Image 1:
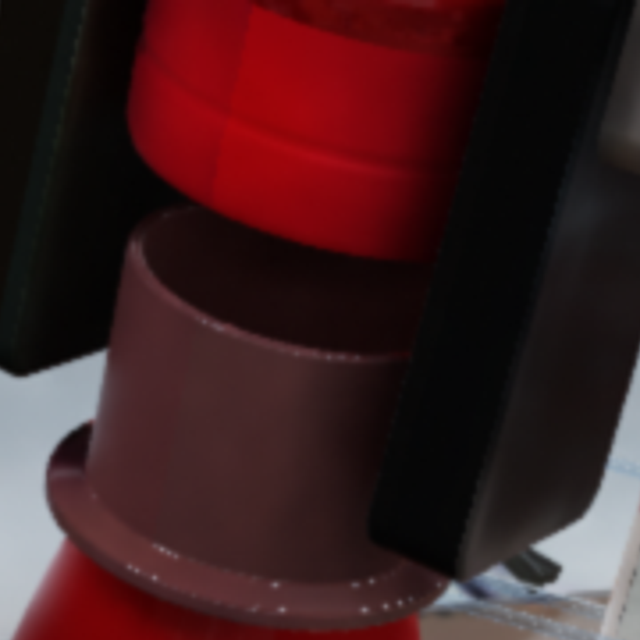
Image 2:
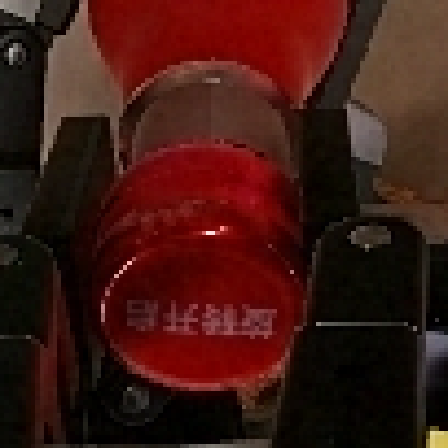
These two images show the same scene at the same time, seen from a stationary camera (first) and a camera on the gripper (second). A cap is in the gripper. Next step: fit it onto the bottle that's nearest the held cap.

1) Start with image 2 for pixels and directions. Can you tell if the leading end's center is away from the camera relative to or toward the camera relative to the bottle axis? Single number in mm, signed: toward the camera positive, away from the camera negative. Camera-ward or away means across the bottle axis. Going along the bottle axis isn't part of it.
1.7
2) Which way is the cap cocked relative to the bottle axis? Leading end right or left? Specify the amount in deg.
Right, 0.2°
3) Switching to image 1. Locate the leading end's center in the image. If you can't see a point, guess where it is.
x=339, y=166
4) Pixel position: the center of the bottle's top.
x=307, y=274
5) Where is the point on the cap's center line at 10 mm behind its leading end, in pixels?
x=370, y=22
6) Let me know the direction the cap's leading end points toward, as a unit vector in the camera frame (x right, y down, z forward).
[-0.24, 0.83, 0.51]
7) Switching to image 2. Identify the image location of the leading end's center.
x=204, y=229
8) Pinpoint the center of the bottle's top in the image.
x=208, y=209
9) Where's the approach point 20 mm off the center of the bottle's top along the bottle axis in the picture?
x=206, y=297
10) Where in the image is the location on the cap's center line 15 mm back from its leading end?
x=201, y=297
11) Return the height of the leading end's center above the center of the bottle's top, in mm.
7.2 mm
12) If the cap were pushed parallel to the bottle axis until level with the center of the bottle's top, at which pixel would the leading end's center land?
x=205, y=199
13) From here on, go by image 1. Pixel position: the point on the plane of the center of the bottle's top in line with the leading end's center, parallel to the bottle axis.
x=316, y=266
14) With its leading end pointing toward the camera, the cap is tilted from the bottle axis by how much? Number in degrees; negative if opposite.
0.2
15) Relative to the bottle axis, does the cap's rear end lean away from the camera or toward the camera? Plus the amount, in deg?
Away, 0.2°
